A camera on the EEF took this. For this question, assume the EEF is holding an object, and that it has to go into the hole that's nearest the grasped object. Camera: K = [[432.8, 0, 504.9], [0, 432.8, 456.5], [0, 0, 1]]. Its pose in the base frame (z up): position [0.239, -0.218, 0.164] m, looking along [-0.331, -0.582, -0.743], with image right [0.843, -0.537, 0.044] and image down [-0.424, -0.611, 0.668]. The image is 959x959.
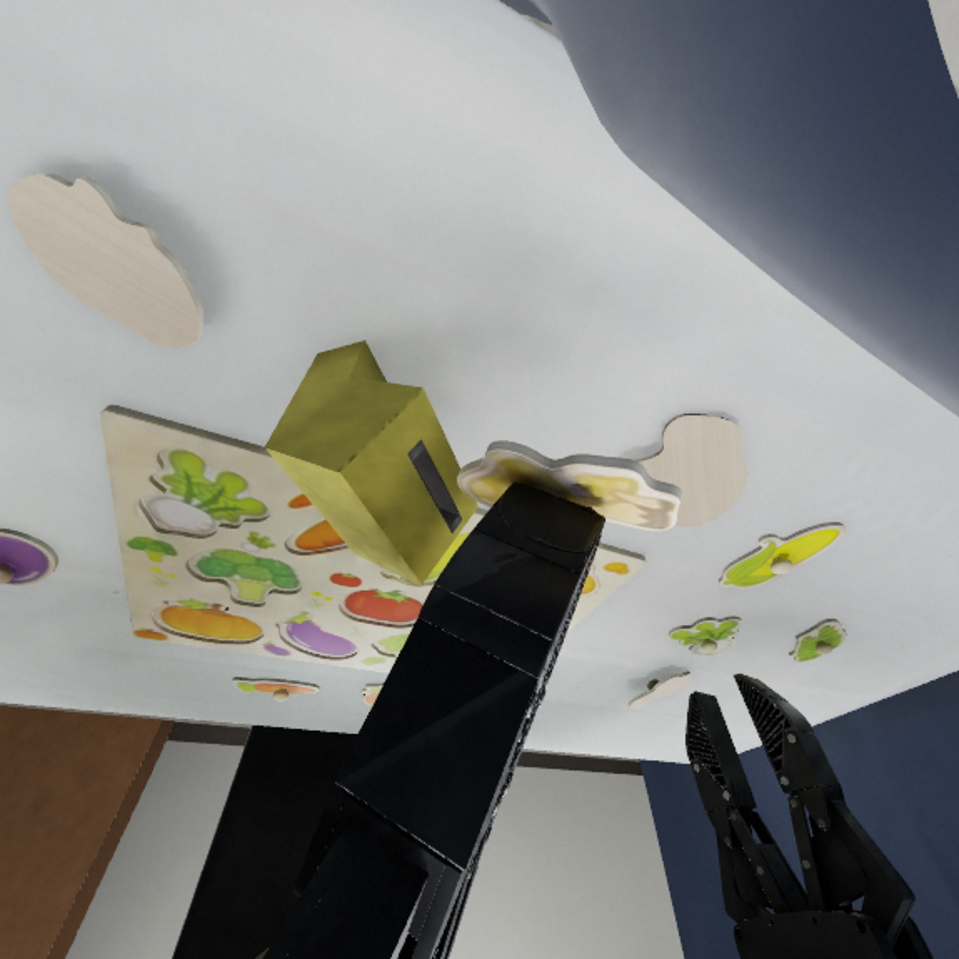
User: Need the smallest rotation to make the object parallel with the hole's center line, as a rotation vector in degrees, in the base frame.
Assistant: [7, -7, -13]

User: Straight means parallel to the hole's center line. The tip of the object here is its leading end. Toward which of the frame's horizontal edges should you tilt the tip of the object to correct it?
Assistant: Toward the top edge

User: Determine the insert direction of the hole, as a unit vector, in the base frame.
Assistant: [-0.79, 0.25, -0.56]

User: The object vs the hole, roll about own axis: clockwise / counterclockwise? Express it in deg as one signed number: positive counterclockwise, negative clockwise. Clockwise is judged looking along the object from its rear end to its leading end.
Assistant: 16.2

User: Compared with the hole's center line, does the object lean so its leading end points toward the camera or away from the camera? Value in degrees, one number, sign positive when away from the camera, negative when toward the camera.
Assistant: 11.0

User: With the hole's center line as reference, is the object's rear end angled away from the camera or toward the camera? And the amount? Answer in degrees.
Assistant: 11.0° toward

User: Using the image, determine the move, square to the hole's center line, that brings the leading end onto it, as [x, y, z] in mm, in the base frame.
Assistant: [-1.4, -1.5, 1.2]

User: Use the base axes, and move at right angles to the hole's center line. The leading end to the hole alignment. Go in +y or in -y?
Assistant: -y
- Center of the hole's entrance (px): [438, 490]
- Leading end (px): [469, 492]
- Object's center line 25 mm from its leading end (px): [530, 492]
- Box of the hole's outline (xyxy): [412, 448, 459, 527]
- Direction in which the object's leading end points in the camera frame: [-0.76, 0.05, 0.65]
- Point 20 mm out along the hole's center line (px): [484, 504]
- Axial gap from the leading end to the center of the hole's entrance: 13.5 mm
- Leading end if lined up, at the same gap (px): [468, 499]
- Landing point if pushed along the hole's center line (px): [438, 483]
